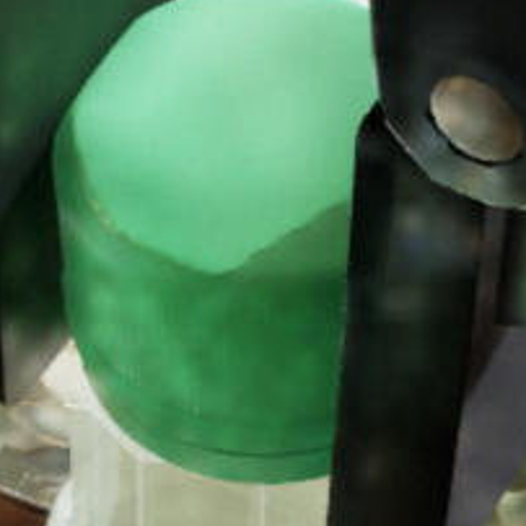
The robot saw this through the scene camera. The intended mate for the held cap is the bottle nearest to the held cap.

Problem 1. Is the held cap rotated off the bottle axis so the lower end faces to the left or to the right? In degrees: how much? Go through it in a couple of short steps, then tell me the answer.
Lower end at (272,323)
10 mm back along its center line: (269,229)
If it were straight, that would be at (277,200)
The difference has a component of 7.0 px to the left
At about 16.42 px/mm, that's 7.0 / 16.42 = 0.4 mm
Its tail end leans asin(0.4 / 10) = 2° that way, so its lower end points to the right
=> Right, 2°
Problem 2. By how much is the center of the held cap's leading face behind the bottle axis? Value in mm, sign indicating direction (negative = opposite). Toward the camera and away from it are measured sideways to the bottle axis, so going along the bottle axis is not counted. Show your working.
Lower end at (272,323), bottle at (228,369)
Gap along the axis ≈ 3.8 mm
Pushed straight on, it lands at (271,368)
Its miss has a component of 2.0 px away from the viewer
Scale that way ≈ 10.16 px/mm
Offset = 2.0 / 10.16 = 0.2 mm
=> 0.2
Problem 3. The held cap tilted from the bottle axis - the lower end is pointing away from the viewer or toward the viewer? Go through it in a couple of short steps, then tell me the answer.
If it were straight, the held cap would be seen about 50° from end-on
It's seen about 35° from end-on
Its tail end leans 50 - 35 = 15° toward the viewer, so its lower end points away from the viewer
=> Away
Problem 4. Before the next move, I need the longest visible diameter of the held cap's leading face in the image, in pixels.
385 px
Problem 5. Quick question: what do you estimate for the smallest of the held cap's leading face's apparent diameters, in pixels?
309 px
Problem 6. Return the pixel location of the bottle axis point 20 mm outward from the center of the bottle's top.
(234,119)
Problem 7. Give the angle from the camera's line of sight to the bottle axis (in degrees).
49°
